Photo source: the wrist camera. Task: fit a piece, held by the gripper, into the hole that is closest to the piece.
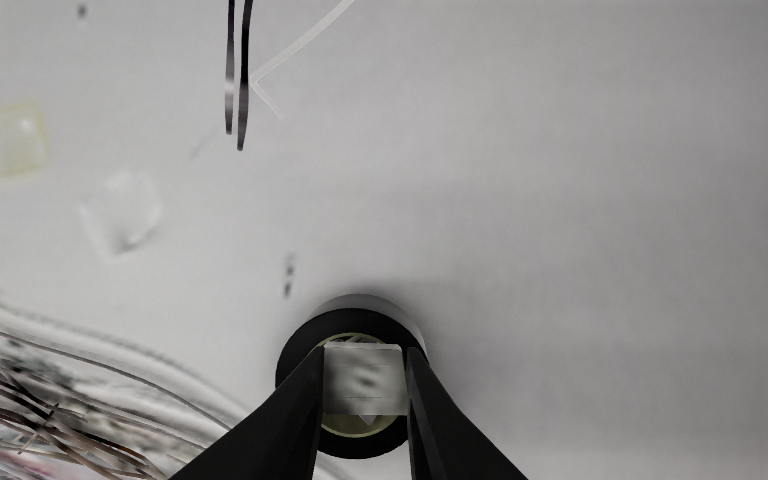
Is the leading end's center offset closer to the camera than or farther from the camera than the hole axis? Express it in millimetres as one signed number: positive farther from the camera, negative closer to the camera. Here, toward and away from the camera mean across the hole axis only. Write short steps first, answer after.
Leading end at (366, 372), hole at (353, 385)
Gap along the axis ≈ 5.1 mm
Pushed straight in, it lands at (367, 365)
Its miss has a component of 22.9 px closer to the camera
Scale that way ≈ 2.67 px/mm
Offset = 22.9 / 2.67 = 8.6 mm
Answer: -8.6
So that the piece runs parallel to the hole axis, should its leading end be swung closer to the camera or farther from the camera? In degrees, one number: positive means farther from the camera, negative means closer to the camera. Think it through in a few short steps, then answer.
If it were straight, the piece would be seen about 28° from end-on
It's seen about 16° from end-on
Its back end leans 28 - 16 = 12° closer to the camera, so its leading end points farther from the camera
Answer: -12
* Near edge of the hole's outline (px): (362, 336)
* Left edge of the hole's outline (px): (302, 375)
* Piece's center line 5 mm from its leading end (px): (366, 377)
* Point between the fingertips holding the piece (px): (366, 361)
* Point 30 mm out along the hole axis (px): (338, 448)
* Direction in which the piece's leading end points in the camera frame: [-0.01, 0.13, 0.99]
